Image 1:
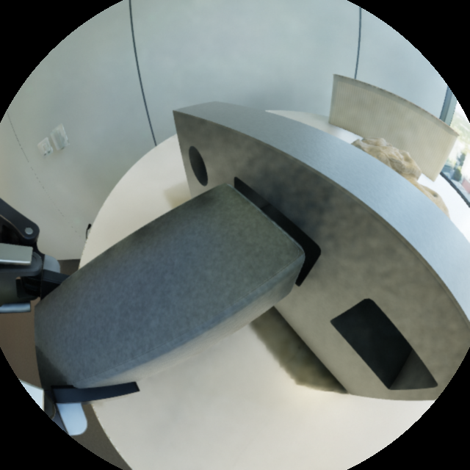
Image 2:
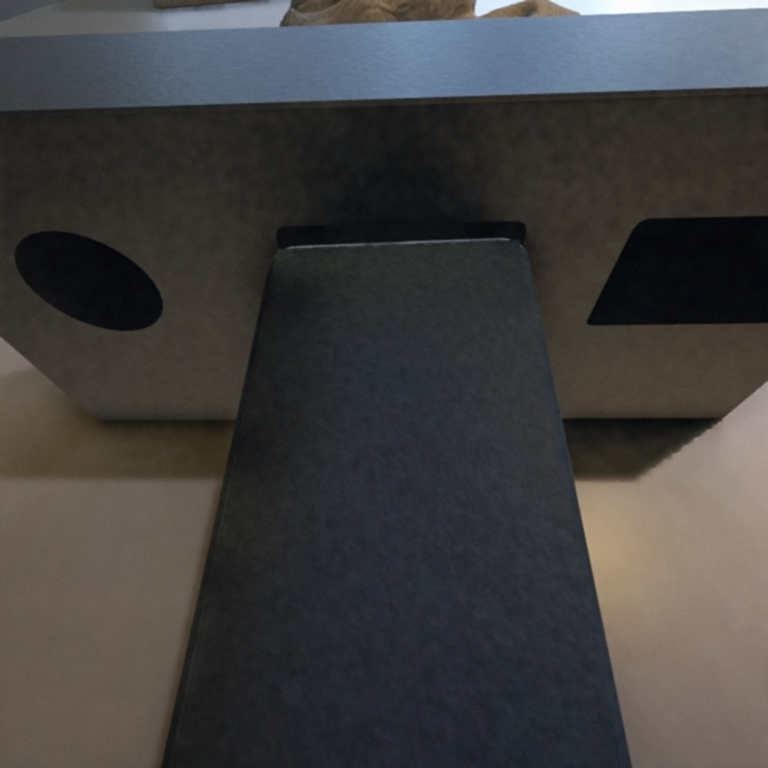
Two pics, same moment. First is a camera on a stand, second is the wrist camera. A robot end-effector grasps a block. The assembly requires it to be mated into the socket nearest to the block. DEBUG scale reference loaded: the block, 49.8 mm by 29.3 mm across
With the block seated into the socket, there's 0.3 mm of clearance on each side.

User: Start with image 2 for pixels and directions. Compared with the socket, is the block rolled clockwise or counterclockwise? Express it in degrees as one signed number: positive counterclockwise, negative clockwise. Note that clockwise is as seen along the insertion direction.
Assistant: 2
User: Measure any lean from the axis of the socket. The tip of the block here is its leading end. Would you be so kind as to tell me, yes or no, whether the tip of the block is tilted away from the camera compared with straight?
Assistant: No
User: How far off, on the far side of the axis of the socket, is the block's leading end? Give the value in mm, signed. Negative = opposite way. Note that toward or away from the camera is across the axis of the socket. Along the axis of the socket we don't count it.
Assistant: 0
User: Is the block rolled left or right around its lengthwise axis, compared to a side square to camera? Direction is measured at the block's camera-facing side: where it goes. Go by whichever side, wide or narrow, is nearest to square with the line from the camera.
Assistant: left
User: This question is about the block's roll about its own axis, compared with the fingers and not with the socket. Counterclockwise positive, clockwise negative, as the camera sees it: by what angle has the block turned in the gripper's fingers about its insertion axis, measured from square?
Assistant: 2°
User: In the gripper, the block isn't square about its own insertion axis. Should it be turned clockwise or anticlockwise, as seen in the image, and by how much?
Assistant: clockwise, 2°
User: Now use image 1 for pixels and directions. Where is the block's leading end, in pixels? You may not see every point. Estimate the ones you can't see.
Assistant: (263, 232)
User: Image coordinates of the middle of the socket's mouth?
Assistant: (267, 230)
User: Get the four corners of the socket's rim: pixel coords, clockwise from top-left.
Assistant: (233, 174), (323, 249), (298, 287), (235, 220)
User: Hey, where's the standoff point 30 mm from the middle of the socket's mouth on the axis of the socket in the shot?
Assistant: (205, 265)
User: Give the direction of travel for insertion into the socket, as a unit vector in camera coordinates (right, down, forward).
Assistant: [0.83, -0.45, 0.33]
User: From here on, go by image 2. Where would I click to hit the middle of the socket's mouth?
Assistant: (400, 282)
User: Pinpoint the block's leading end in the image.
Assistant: (400, 288)
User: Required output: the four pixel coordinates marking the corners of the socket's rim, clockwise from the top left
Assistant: (273, 226), (529, 220), (500, 326), (301, 329)
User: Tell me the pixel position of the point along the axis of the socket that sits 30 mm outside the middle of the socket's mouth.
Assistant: (401, 392)
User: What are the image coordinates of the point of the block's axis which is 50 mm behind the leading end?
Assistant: (398, 518)
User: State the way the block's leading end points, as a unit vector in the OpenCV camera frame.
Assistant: [0.02, -0.86, 0.50]
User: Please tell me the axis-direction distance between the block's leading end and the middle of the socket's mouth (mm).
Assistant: 2 mm
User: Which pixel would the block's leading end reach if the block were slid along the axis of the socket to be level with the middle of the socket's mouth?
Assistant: (400, 282)
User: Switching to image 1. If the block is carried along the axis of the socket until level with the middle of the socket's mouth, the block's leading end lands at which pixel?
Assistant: (267, 230)
